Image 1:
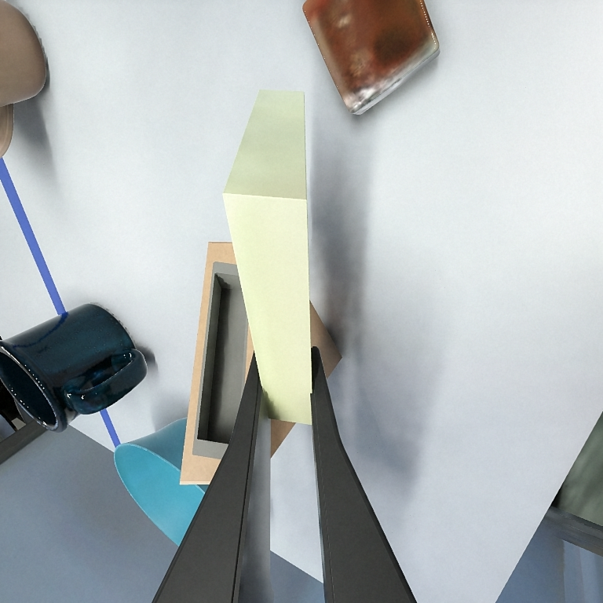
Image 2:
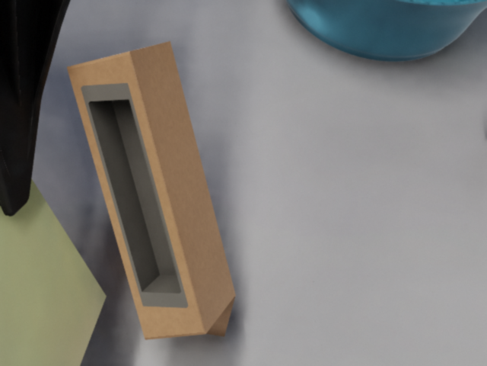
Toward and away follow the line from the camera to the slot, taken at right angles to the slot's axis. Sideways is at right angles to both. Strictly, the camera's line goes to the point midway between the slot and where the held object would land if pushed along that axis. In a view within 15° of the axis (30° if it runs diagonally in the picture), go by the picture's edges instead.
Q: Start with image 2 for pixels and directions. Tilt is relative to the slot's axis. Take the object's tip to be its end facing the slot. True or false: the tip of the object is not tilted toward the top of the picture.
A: False

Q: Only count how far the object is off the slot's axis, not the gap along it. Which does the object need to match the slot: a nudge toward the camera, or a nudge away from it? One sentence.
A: It needs a nudge toward the camera.

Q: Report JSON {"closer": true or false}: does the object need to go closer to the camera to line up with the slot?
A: {"closer": true}
